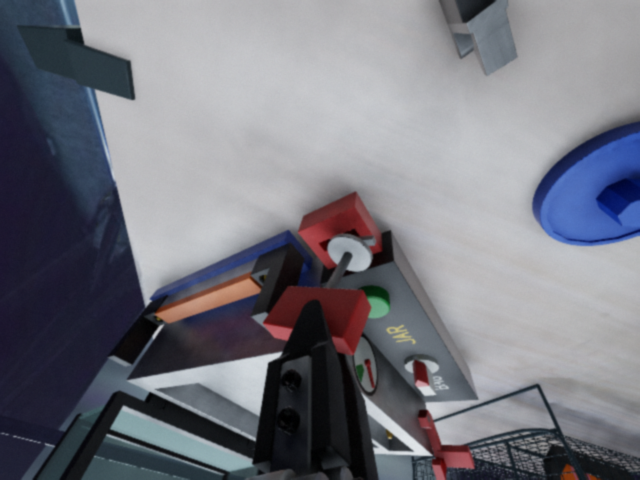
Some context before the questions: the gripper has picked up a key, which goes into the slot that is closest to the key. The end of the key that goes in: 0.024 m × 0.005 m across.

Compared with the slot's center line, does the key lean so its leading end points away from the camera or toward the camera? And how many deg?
toward, 3 deg
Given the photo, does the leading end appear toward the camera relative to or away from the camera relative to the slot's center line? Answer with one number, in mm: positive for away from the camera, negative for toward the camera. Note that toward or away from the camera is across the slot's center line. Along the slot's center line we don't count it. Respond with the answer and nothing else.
-10.2
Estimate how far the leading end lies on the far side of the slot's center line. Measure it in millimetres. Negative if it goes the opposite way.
-10.2
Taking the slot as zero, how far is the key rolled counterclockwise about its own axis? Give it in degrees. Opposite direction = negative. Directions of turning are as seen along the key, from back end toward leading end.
-7
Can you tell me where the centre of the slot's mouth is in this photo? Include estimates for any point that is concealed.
(339, 240)
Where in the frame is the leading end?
(357, 238)
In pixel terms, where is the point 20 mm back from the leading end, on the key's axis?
(345, 261)
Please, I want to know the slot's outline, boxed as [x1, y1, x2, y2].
[318, 229, 360, 251]
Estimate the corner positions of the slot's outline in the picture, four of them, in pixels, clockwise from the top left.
(318, 243), (354, 229), (360, 237), (324, 251)
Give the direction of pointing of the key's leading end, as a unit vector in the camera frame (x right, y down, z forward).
[0.43, -0.62, 0.65]
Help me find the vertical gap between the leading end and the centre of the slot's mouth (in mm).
8.3 mm
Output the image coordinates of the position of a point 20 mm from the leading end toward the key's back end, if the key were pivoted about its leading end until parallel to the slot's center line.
(356, 262)
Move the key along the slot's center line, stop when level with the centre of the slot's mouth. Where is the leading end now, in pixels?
(357, 229)
